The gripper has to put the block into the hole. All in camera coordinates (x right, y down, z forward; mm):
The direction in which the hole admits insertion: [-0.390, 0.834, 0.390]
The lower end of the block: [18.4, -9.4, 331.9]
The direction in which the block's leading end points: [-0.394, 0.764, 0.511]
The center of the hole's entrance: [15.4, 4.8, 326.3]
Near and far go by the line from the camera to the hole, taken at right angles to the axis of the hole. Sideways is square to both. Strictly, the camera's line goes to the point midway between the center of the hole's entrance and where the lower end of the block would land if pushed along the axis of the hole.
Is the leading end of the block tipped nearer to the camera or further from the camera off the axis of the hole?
further
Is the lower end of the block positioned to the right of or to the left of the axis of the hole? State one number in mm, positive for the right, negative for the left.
-4
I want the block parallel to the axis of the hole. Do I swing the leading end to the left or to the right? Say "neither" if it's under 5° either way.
neither
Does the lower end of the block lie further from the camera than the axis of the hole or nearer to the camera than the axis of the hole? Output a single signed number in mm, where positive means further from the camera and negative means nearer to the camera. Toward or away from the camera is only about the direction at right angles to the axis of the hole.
10
